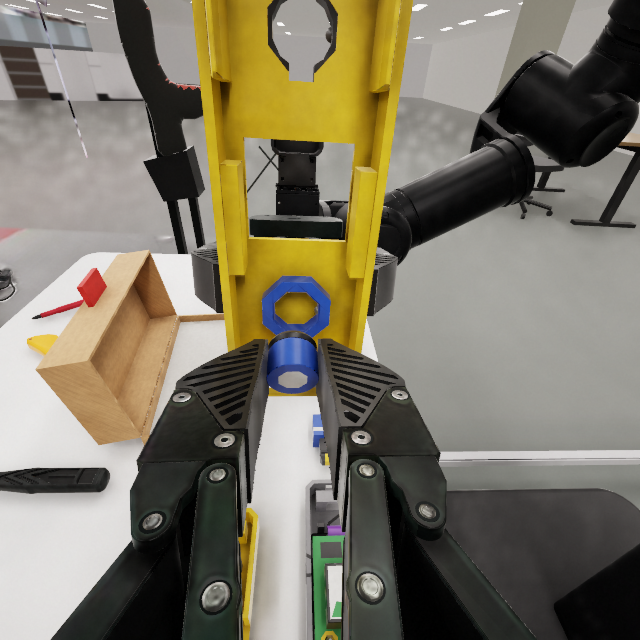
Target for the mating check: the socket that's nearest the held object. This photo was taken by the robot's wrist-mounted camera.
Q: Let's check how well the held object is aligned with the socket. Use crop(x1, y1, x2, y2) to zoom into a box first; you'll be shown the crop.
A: crop(230, 260, 370, 400)
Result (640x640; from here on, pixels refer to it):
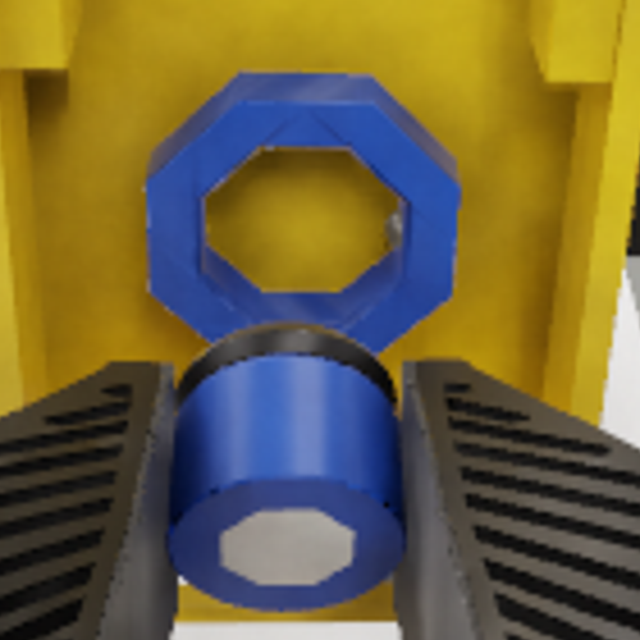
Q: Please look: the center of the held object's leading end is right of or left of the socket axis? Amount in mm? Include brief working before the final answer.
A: Leading end at (286, 385), socket at (302, 242)
Gap along the axis ≈ 29.5 mm
Pushed straight in, it lands at (285, 238)
Its miss has a component of 17.0 px left
Scale that way ≈ 8.62 px/mm
Offset = 17.0 / 8.62 = 2.0 mm
Final answer: left, 2.0 mm
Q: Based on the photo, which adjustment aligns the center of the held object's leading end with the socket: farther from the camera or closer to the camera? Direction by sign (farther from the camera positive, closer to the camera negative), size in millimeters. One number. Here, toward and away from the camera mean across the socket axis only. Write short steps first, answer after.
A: Leading end at (286, 385), socket at (302, 242)
Gap along the axis ≈ 29.5 mm
Pushed straight in, it lands at (285, 238)
Its miss has a component of 4.6 px closer to the camera
Scale that way ≈ 7.44 px/mm
Offset = 4.6 / 7.44 = 0.6 mm
Final answer: 0.6
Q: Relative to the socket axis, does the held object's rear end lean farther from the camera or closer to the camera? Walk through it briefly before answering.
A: If it were straight, the held object would be seen about 35° from end-on
It's seen about 50° from end-on
Its rear end leans 50 - 35 = 15° farther from the camera, so its leading end points closer to the camera
Final answer: farther
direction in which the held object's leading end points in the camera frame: [-0.06, -0.72, 0.69]
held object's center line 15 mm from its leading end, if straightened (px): (286, 479)
